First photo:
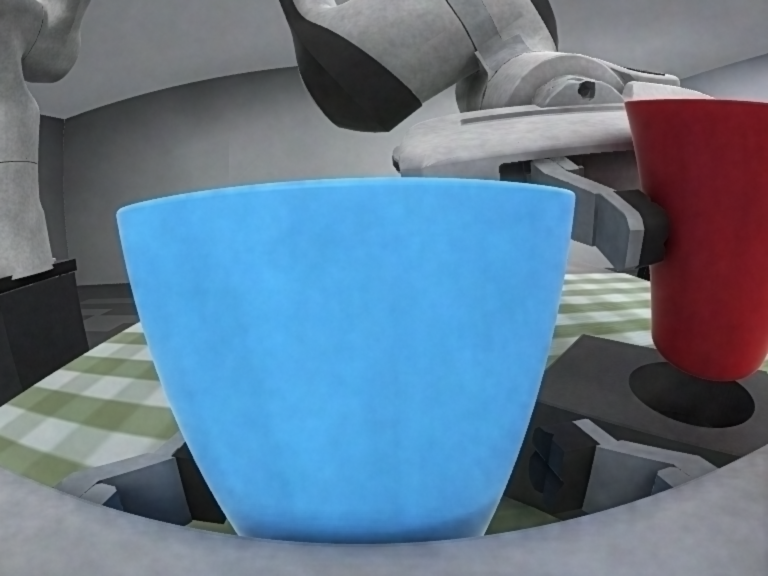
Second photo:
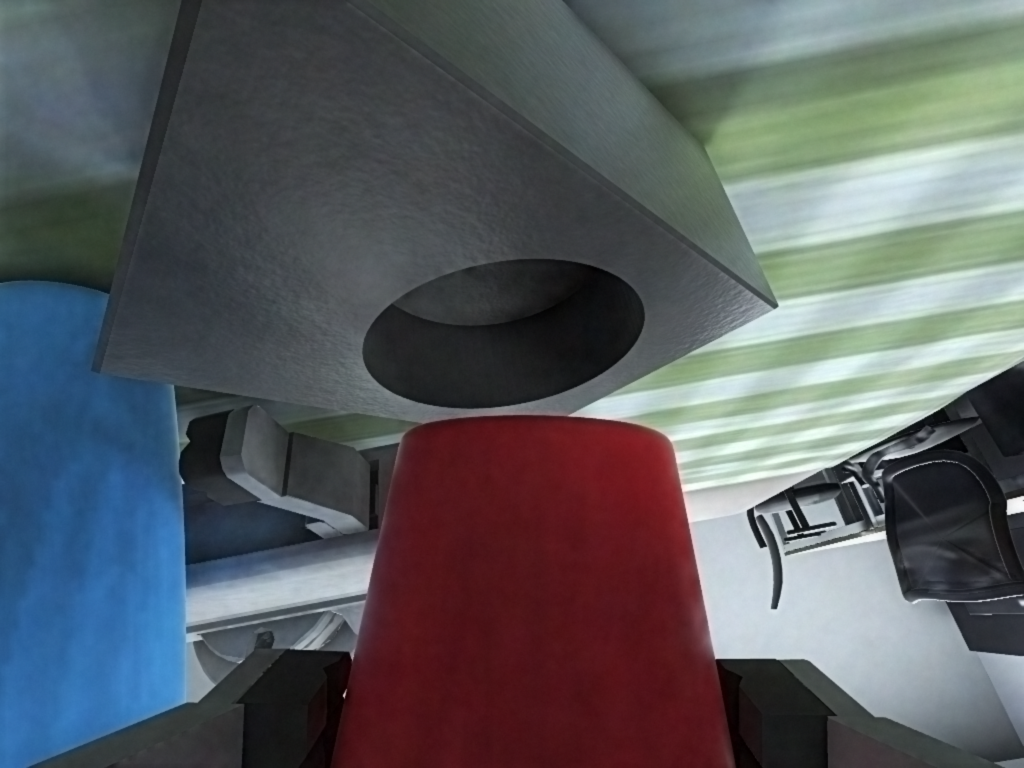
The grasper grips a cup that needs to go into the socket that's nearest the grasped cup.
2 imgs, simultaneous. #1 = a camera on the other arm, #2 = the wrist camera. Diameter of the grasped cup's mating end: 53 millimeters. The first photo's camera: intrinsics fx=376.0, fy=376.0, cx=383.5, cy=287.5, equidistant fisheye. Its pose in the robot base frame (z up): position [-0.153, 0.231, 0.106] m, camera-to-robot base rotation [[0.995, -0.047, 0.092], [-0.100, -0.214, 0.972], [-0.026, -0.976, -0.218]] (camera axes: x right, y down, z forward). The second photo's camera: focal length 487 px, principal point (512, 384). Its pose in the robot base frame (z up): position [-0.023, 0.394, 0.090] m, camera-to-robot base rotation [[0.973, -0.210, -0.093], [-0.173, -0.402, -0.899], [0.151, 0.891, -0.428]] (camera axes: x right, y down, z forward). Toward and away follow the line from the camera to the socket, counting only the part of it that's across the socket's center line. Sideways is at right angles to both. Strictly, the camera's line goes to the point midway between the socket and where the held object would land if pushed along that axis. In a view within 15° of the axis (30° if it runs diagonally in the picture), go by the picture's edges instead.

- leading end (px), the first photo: (708, 342)
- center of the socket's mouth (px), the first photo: (692, 390)
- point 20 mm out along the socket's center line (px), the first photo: (705, 339)
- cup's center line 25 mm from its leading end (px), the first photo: (720, 279)
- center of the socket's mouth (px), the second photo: (506, 351)
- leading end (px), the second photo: (534, 438)
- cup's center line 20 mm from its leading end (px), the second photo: (533, 555)
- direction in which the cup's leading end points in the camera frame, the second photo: [0.02, -0.97, 0.26]
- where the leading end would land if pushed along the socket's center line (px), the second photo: (518, 350)
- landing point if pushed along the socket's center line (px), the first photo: (697, 389)
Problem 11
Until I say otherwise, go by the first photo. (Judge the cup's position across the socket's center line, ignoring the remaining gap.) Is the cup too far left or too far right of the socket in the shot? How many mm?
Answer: Right, 1.6 mm
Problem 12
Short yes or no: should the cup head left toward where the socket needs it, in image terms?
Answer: Yes
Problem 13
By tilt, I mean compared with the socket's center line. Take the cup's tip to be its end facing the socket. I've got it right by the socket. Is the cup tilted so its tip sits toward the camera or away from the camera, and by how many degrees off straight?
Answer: Tip away from the camera, 14.6°
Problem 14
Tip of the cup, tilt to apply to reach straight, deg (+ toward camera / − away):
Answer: 14.6°
